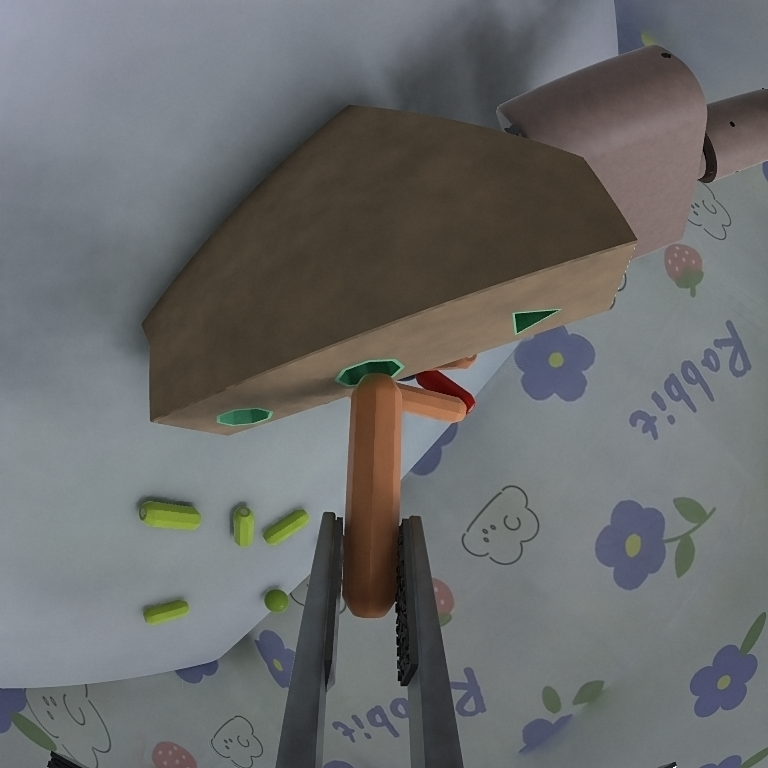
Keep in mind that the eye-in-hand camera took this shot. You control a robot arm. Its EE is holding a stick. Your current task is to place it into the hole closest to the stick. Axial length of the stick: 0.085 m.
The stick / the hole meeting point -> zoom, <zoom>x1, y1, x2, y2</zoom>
<zoom>240, 260, 510, 530</zoom>
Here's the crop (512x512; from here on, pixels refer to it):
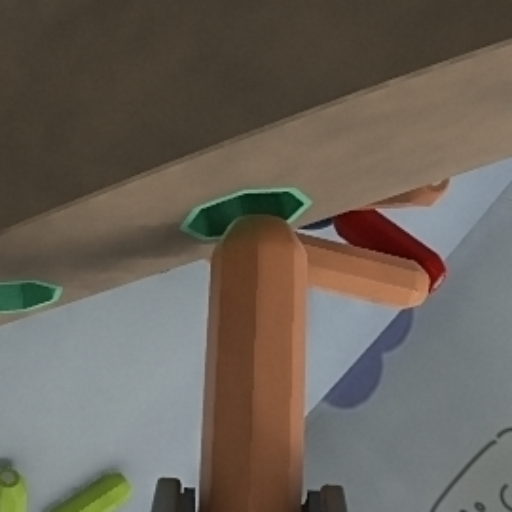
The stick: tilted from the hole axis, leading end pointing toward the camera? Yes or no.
no
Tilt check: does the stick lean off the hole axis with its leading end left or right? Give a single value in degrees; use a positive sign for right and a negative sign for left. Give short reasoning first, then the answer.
Leading end at (260, 223)
50 mm back along its center line: (250, 486)
If it were straight, that would be at (318, 480)
The difference has a component of 66.6 px left
At about 5.58 px/mm, that's 66.6 / 5.58 = 11.9 mm
Its back end leans asin(11.9 / 50) = 14° that way, so its leading end points right
Answer: +14
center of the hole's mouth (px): (246, 215)
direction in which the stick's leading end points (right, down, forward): [0.03, -0.94, 0.35]
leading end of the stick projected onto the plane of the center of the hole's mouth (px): (258, 216)
